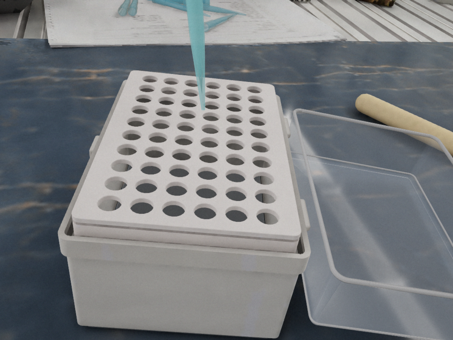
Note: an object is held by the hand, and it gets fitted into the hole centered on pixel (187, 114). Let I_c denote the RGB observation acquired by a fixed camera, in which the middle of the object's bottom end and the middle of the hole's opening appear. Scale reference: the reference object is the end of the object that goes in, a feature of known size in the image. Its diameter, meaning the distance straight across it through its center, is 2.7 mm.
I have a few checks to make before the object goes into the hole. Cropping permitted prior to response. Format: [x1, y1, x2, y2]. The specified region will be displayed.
[140, 30, 250, 140]
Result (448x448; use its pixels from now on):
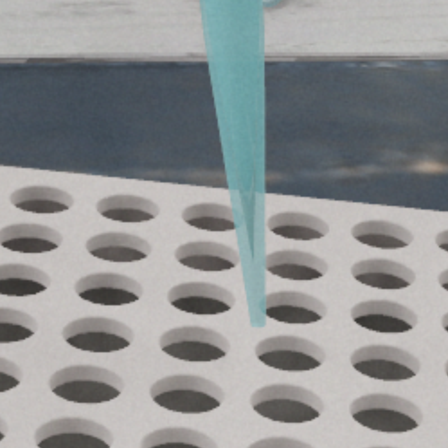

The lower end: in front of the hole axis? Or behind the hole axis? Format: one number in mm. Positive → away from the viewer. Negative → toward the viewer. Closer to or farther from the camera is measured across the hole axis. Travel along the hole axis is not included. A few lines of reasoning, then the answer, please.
Lower end at [258, 325], hole at [194, 342]
Gap along the axis ≈ 4.1 mm
Pushed straight in, it lands at [255, 358]
Its miss has a component of 10.3 px toward the viewer
Scale that way ≈ 4.61 px/mm
Offset = 10.3 / 4.61 = 2.2 mm
Answer: -2.2

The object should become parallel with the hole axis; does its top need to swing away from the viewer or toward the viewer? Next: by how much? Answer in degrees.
toward, 9°

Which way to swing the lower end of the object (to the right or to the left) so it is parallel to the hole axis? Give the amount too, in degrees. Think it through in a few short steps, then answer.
Lower end at [258, 325]
30 mm back along its center line: [234, 40]
If it were straight, that would be at [282, 56]
The difference has a component of 48.5 px to the left
At about 10.1 px/mm, that's 48.5 / 10.1 = 4.8 mm
Its top leans asin(4.8 / 30) = 9° that way, so its lower end points to the right
Answer: left, 9°
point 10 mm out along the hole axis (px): [200, 261]
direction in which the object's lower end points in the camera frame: [0.05, 0.88, 0.46]
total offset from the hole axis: 7.1 mm
